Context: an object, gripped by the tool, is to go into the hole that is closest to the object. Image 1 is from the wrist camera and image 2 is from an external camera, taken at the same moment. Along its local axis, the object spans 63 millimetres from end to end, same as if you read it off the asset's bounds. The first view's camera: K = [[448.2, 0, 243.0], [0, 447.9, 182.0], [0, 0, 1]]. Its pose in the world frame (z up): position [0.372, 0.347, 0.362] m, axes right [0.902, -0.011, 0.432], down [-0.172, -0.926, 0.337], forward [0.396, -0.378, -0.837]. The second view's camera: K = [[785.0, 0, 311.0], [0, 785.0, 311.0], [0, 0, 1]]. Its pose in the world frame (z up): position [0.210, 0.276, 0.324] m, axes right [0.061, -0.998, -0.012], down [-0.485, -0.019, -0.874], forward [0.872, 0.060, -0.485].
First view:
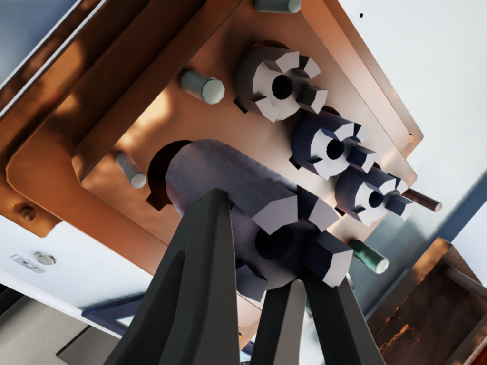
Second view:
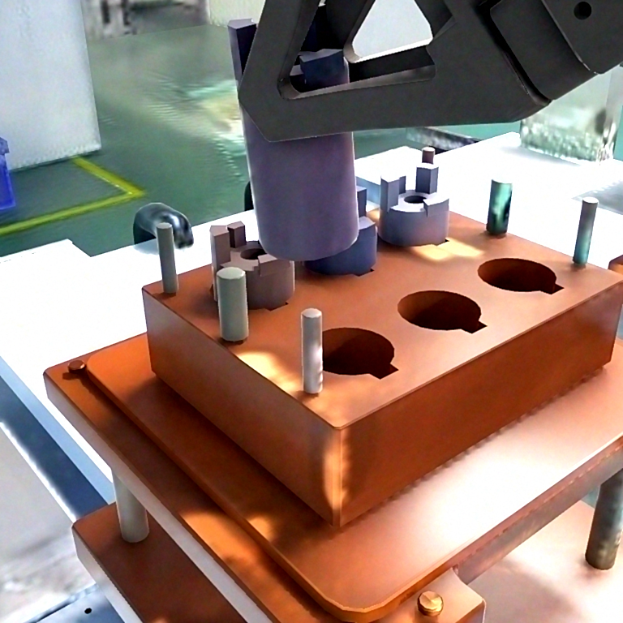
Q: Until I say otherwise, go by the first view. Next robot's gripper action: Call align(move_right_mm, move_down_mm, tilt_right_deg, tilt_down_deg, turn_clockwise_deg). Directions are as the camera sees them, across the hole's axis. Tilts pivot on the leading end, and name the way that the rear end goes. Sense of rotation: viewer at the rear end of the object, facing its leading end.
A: align(2.3, 13.5, 4, 4, 0)
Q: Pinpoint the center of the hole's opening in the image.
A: (178, 176)
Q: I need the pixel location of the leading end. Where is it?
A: (206, 179)
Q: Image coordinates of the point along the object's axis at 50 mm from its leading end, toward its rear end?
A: (269, 236)
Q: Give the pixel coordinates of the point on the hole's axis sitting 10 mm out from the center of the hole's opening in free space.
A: (185, 185)
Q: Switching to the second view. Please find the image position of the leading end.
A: (309, 238)
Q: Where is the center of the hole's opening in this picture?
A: (353, 352)
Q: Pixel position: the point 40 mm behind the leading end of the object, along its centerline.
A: (295, 104)
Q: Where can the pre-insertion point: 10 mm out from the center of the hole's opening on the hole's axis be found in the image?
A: (354, 325)
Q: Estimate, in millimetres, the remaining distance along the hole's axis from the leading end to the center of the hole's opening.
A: 40.3 mm
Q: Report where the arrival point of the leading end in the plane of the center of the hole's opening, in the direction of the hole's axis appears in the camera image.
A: (311, 355)
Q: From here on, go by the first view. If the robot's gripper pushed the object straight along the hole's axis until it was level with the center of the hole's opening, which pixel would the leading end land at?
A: (171, 147)
